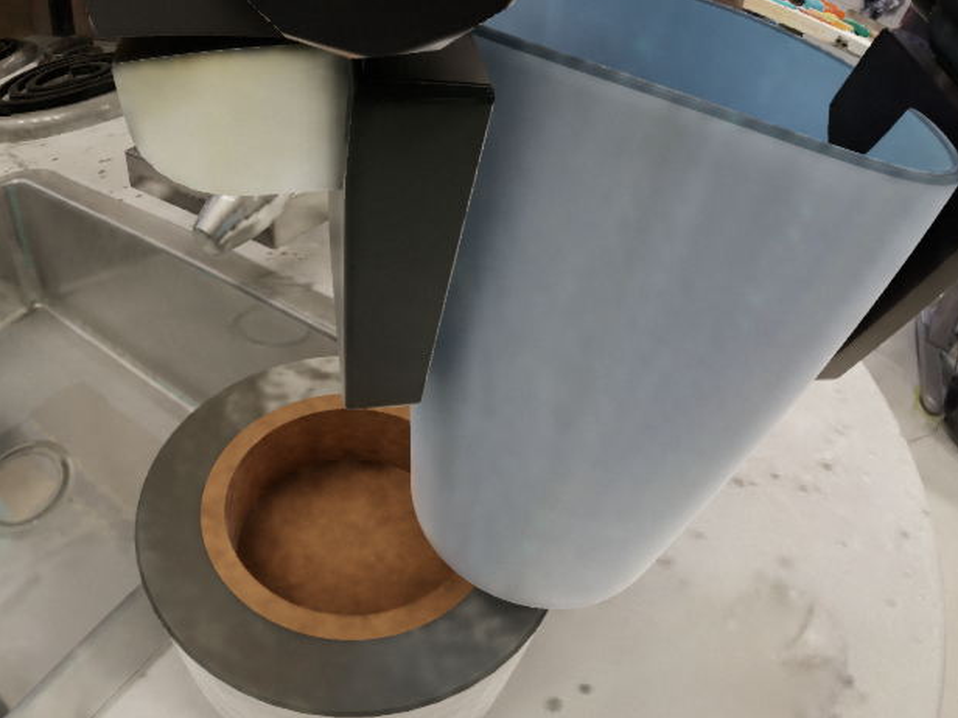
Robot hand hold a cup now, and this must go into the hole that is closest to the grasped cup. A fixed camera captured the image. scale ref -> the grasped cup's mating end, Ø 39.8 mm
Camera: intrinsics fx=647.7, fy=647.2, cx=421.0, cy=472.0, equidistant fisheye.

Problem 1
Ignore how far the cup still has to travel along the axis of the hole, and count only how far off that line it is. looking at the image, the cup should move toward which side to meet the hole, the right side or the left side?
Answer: the left side
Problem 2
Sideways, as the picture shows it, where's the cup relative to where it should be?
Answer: Too far right
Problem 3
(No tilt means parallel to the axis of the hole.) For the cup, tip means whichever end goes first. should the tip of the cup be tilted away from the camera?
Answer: no
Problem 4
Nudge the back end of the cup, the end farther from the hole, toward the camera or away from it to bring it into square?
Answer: Away from it
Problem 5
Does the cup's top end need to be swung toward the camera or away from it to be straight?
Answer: The top end needs to be swung away from the camera.
